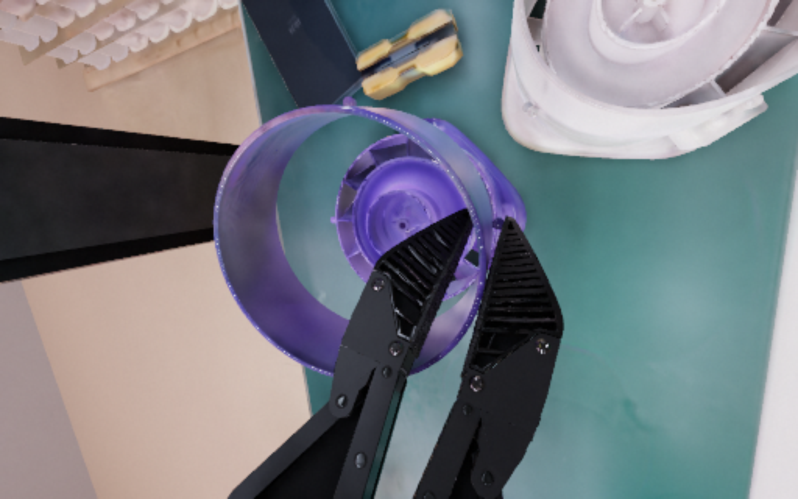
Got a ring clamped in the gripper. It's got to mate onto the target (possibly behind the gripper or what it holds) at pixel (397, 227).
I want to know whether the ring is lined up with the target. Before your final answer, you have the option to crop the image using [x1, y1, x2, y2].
[240, 20, 610, 390]
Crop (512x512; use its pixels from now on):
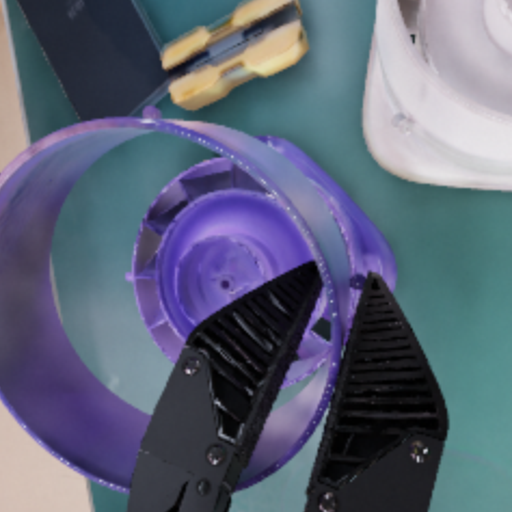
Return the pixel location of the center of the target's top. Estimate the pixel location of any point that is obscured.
x=218, y=287
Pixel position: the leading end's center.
x=185, y=294
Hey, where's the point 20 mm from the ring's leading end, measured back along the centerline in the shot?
x=168, y=308
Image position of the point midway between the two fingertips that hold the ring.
x=347, y=270
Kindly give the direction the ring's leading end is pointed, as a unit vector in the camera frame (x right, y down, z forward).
[0.23, -0.31, 0.92]
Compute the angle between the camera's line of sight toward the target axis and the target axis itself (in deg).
25
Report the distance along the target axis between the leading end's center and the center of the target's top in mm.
Can't tell exactly from this far: probably 28 to 49 mm. A closer look would help.
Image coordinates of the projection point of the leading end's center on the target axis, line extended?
x=180, y=301
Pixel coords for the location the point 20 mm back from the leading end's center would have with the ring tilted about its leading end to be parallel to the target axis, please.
x=159, y=303
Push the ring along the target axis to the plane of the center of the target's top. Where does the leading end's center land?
x=223, y=281
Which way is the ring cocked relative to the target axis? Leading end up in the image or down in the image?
Up
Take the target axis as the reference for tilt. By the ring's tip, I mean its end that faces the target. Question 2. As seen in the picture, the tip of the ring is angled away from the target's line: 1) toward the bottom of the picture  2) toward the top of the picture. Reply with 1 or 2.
2
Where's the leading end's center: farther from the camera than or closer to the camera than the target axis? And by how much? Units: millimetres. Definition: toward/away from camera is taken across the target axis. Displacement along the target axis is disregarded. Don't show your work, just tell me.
3.5 mm closer
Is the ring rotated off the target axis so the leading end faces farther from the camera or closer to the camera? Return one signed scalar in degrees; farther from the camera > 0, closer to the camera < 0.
7
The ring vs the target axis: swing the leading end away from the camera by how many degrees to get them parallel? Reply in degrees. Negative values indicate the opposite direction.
-7
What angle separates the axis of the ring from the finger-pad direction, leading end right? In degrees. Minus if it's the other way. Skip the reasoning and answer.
-9
